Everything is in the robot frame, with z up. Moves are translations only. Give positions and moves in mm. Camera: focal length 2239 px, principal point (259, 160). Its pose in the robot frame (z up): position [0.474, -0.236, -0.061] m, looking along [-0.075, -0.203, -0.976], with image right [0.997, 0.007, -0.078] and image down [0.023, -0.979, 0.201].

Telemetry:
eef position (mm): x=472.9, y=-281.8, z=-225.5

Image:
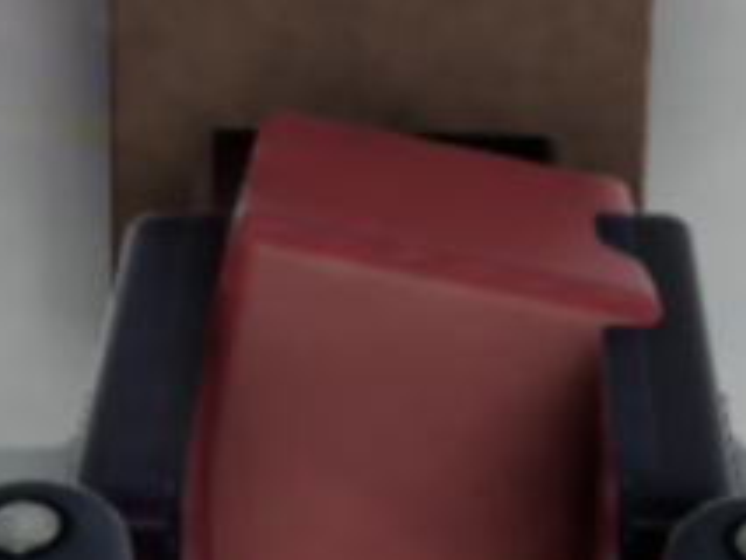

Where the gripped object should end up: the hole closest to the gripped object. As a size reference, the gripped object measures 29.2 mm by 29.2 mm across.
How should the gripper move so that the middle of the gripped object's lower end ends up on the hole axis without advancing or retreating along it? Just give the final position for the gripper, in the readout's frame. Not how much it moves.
x=469.8, y=-283.6, z=-225.5
